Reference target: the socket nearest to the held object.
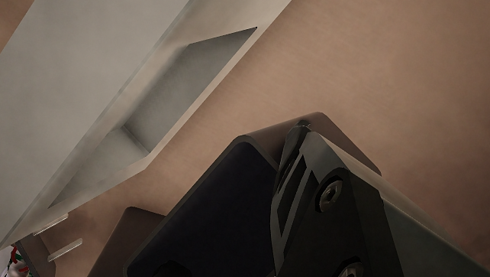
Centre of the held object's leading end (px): [223, 183]
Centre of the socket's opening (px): [159, 112]
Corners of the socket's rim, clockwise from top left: [176, 47], [259, 26], [148, 155], [46, 209]
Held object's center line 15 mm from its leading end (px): [259, 224]
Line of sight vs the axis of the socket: 78°
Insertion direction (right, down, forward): [-0.69, -0.71, 0.16]
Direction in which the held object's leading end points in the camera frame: [-0.65, -0.71, 0.27]
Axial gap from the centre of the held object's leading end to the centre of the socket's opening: 27 mm
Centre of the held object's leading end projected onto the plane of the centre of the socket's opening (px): [156, 114]

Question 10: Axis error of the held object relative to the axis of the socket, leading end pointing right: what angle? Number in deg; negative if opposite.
2

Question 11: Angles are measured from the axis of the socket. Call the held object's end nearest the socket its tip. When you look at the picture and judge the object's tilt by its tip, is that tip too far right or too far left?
The tip is too far right.

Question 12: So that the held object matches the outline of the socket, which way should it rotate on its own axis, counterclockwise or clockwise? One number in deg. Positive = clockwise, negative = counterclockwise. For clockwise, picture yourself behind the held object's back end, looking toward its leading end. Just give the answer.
-1

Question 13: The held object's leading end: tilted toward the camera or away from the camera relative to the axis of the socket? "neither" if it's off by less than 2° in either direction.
Away
